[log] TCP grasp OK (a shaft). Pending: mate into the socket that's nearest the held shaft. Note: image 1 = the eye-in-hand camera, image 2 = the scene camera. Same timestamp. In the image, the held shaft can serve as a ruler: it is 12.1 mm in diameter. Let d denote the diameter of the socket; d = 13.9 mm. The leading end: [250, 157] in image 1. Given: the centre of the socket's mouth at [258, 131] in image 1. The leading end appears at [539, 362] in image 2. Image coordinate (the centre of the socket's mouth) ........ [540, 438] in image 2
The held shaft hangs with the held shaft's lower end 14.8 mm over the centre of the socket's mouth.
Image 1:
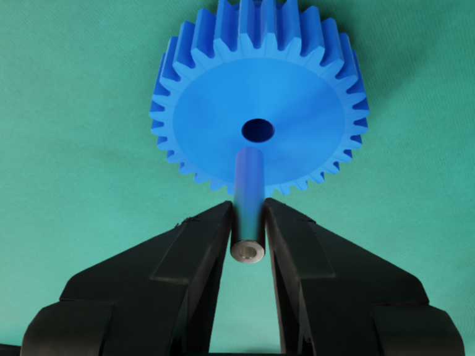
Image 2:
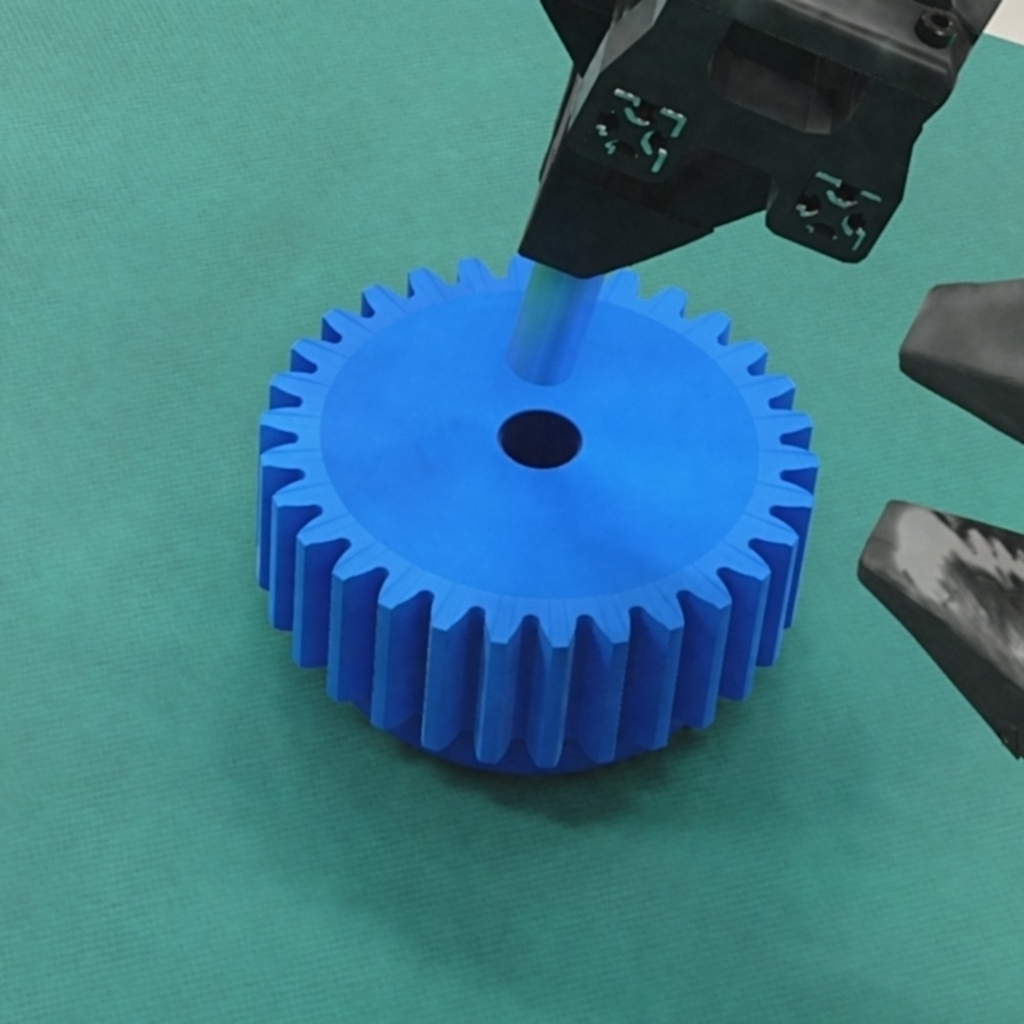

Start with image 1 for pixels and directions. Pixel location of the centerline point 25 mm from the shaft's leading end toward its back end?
[249, 196]
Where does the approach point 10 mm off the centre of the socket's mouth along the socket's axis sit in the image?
[257, 146]
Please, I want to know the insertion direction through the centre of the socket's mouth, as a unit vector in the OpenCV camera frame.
[0.03, -0.75, 0.66]
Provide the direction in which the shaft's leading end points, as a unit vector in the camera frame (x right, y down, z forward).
[0.04, -0.64, 0.77]
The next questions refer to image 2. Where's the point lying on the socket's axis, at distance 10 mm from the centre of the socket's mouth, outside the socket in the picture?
[544, 397]
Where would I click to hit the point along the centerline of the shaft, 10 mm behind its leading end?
[552, 321]
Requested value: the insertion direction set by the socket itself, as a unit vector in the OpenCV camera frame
[-0.07, 0.70, 0.71]
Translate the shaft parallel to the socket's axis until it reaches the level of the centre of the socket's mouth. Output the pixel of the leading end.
[533, 423]
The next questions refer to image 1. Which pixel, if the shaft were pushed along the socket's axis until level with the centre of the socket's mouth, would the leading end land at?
[250, 133]
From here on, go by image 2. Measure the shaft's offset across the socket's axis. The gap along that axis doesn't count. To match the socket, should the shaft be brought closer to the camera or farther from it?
Closer
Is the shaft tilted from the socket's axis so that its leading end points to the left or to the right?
Left
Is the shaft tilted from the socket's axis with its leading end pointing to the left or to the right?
Left
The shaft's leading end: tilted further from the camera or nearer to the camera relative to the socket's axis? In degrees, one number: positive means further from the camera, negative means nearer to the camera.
1
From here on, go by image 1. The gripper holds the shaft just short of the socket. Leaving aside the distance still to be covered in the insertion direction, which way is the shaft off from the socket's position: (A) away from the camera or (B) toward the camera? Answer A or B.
A
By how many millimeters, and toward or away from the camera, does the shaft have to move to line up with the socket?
1.7 mm toward the camera.
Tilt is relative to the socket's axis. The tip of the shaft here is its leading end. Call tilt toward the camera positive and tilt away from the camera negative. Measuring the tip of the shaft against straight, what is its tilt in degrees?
-9°
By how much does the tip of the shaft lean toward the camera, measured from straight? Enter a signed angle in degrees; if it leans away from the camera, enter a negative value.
-9°
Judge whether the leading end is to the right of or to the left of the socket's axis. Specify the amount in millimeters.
3.4 mm left
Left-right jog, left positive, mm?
-3.4 mm
